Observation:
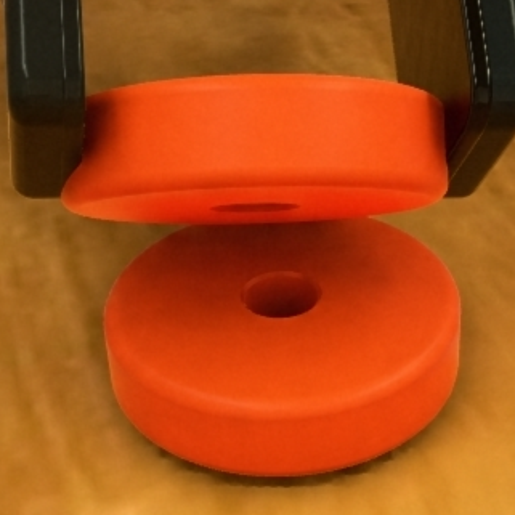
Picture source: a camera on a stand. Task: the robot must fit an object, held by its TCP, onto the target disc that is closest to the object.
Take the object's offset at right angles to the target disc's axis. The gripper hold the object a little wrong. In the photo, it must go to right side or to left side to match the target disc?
Right side

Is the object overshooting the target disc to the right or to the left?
left

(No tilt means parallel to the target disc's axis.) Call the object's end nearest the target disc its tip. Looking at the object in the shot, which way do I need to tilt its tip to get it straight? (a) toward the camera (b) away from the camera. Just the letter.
b

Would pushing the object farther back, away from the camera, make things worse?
No

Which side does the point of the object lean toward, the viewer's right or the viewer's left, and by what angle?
The viewer's left, 2°

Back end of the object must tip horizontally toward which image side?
Left

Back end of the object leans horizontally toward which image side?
Right
